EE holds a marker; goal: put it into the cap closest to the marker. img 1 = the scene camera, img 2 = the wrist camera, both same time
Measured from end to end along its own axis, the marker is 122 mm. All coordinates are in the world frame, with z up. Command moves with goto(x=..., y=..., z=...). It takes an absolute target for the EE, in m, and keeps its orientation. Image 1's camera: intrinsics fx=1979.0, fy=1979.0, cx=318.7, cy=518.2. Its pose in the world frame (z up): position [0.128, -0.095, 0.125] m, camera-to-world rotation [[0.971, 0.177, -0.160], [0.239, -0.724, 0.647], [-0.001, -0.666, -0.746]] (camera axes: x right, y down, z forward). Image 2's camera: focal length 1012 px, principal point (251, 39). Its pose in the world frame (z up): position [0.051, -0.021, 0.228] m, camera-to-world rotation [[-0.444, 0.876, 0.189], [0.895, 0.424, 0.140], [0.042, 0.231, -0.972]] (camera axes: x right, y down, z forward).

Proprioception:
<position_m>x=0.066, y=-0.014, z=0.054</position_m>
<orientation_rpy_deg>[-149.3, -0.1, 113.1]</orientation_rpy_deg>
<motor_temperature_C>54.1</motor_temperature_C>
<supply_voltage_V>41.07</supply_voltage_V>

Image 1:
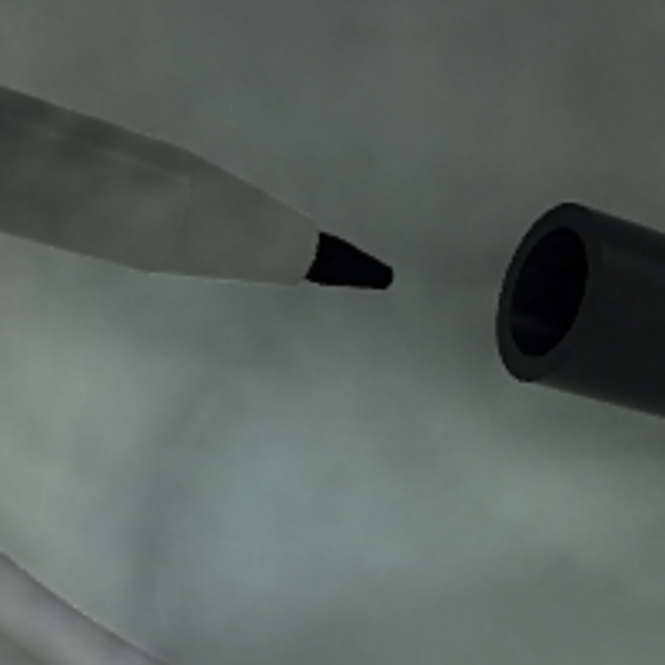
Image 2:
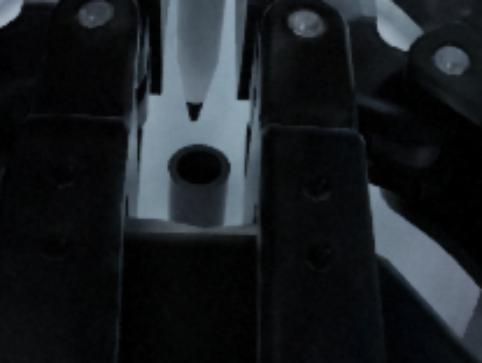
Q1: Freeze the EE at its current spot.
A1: goto(x=0.066, y=-0.014, z=0.054)

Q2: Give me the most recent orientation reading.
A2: [-149.3, -0.1, 113.1]

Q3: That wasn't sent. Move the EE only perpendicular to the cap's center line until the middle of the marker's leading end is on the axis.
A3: goto(x=0.066, y=-0.012, z=0.055)
